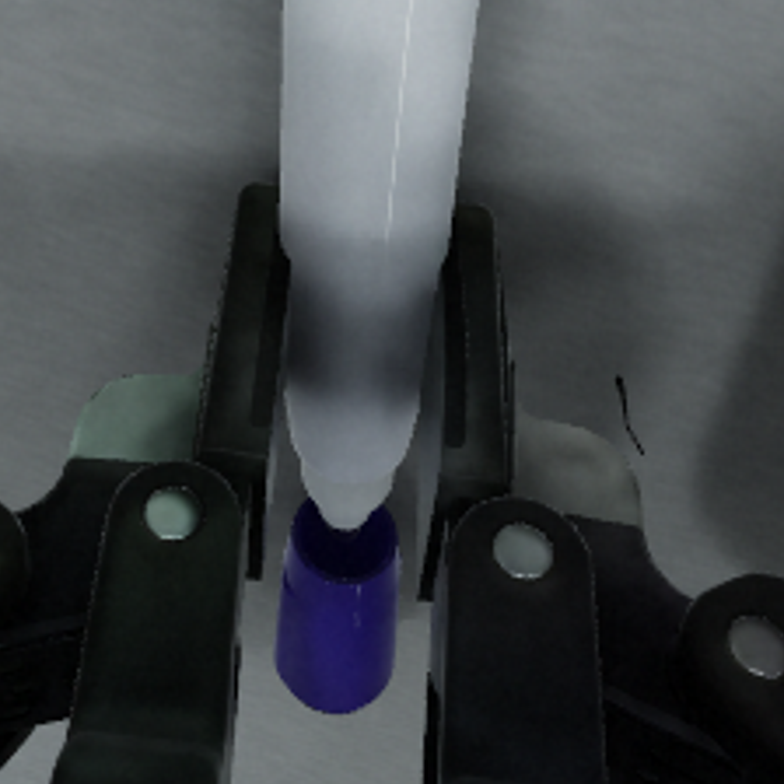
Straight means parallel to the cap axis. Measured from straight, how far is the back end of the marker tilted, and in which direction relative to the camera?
2.0°, toward the camera
